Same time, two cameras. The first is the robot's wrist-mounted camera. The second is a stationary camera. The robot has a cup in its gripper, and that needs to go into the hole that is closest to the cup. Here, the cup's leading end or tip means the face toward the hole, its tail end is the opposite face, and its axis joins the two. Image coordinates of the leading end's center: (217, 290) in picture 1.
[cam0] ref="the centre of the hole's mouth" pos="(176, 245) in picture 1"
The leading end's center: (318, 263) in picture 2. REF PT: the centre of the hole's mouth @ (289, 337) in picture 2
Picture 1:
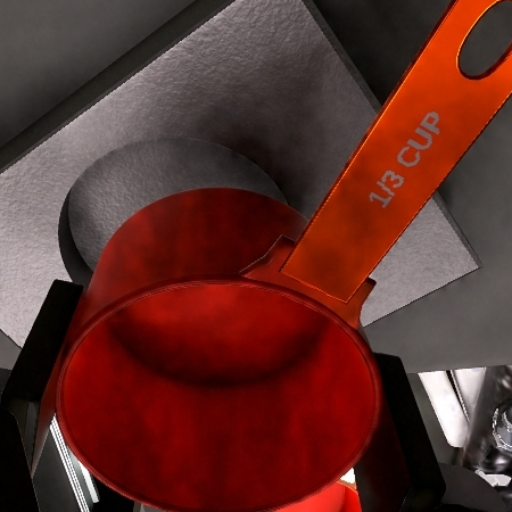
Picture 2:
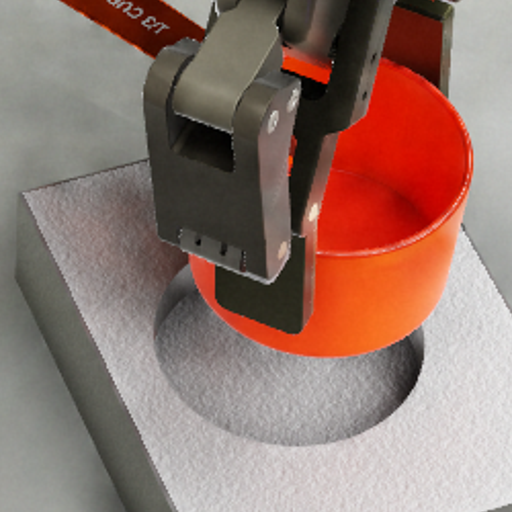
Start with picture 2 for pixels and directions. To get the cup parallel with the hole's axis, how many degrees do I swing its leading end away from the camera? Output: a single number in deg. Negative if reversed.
1
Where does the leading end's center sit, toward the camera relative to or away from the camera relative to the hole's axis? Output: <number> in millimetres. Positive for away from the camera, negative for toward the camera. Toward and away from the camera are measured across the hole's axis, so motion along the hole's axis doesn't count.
11
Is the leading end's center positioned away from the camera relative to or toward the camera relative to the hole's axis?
away
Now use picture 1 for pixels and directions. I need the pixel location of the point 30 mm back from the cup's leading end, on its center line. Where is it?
(217, 377)
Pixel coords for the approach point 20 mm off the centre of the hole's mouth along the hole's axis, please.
(170, 290)
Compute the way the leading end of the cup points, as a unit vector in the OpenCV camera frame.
[0.01, -0.46, 0.89]
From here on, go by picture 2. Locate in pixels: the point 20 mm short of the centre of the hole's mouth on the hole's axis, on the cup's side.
(295, 283)
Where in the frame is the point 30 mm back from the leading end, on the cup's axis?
(328, 176)
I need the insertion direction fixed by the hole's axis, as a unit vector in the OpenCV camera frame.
[-0.09, 0.63, 0.78]
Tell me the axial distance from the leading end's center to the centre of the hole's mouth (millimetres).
16 mm
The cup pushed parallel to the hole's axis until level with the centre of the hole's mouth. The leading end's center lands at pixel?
(312, 304)
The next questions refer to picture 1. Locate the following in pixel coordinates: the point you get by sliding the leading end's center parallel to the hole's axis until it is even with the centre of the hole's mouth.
(218, 255)
